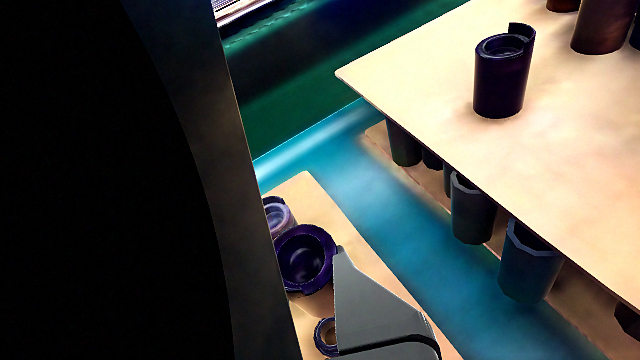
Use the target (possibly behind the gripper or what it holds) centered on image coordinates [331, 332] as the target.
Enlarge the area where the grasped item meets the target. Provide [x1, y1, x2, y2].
[170, 120, 410, 360]
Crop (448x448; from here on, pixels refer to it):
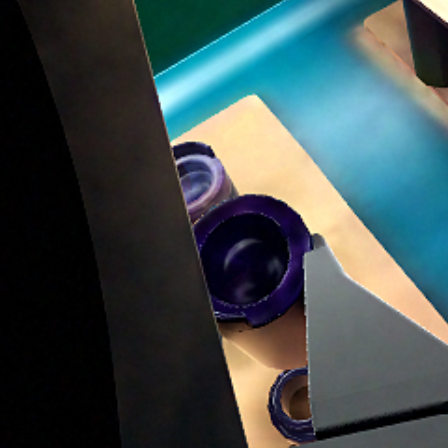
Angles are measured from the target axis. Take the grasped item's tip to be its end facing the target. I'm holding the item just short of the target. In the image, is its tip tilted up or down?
Up
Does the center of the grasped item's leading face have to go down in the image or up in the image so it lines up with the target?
down
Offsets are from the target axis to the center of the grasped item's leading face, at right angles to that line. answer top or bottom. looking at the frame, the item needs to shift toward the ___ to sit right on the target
bottom
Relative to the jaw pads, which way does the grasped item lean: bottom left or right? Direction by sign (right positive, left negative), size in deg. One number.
0
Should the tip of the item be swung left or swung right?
It should be swung right.
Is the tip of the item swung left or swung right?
It's swung left.
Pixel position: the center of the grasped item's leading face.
x=287, y=310
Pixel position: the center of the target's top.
x=300, y=396
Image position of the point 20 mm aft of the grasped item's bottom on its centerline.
x=269, y=289
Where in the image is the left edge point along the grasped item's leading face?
x=233, y=317
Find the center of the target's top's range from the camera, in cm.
22.3 cm
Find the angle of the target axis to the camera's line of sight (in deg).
23
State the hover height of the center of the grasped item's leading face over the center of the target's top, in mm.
51
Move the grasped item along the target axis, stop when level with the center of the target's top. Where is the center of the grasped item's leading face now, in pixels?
x=330, y=378
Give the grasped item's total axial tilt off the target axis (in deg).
11
